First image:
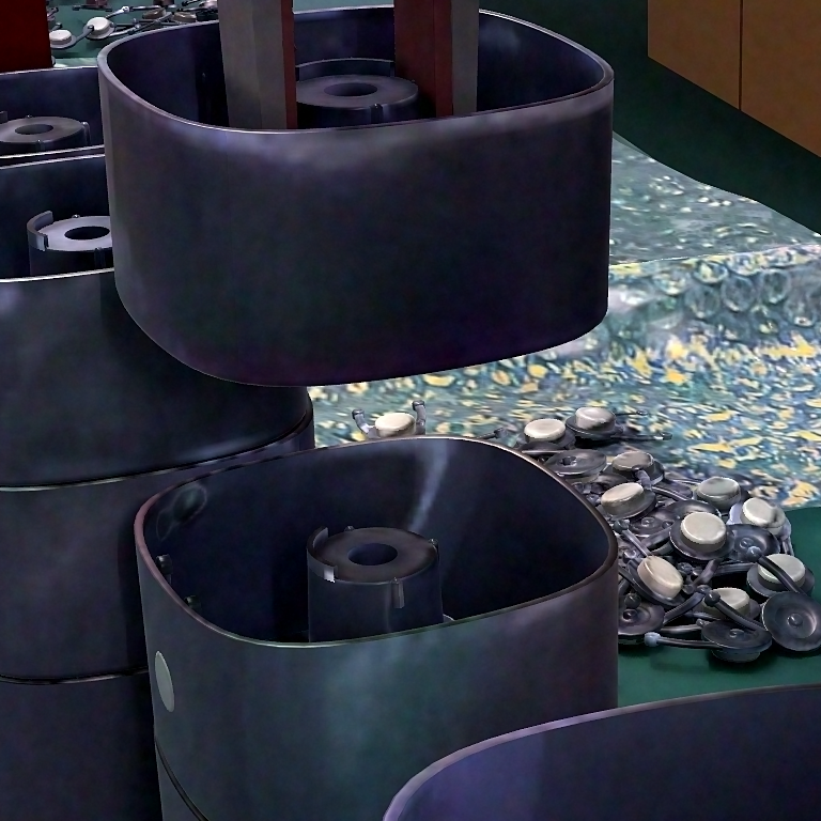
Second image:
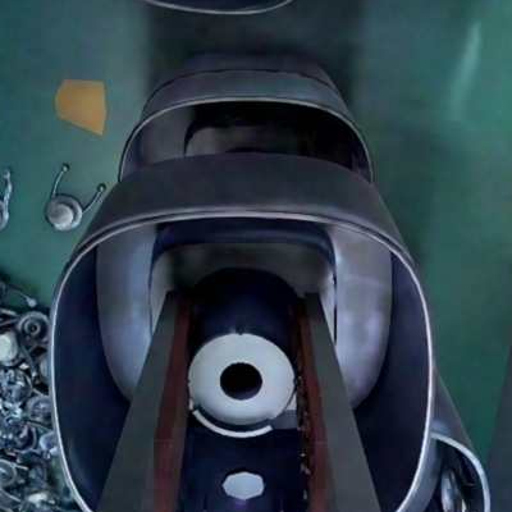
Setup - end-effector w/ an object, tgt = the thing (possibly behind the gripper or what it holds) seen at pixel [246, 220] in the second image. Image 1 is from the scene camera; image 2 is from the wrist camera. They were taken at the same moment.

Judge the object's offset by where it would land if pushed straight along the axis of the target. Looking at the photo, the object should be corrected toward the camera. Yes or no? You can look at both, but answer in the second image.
Yes

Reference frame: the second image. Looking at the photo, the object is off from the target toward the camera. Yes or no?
No

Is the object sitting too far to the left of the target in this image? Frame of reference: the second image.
Yes

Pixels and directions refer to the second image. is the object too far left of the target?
yes

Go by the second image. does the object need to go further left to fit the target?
no
